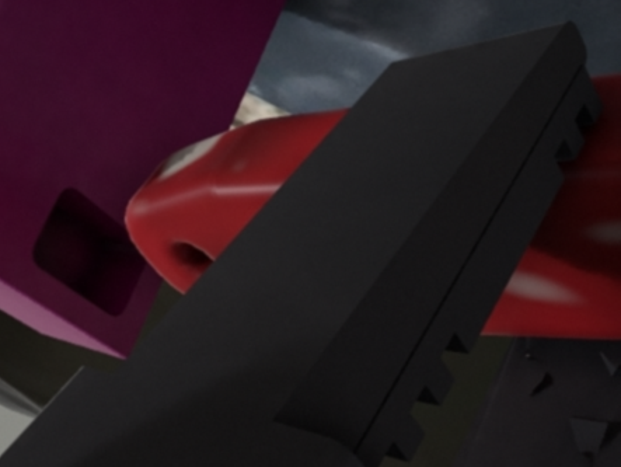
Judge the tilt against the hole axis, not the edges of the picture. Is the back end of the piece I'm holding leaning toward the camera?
Yes.
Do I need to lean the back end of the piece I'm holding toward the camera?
No.
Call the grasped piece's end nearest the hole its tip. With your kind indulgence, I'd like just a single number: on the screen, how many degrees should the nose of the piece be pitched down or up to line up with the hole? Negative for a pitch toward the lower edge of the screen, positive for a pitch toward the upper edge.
+6.0°
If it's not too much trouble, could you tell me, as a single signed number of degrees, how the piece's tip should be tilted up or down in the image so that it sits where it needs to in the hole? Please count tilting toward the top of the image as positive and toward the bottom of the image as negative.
+6.0°
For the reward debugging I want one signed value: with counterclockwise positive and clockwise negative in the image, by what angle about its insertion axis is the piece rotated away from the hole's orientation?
-15.0°
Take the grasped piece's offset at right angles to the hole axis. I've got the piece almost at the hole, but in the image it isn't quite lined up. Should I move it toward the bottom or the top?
bottom
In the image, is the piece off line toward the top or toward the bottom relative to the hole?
Toward the top
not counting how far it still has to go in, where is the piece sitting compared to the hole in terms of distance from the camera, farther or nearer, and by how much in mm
nearer, 1.2 mm
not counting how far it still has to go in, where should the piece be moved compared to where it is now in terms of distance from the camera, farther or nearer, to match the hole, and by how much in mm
farther, 1.2 mm
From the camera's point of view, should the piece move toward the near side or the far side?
Toward the far side.
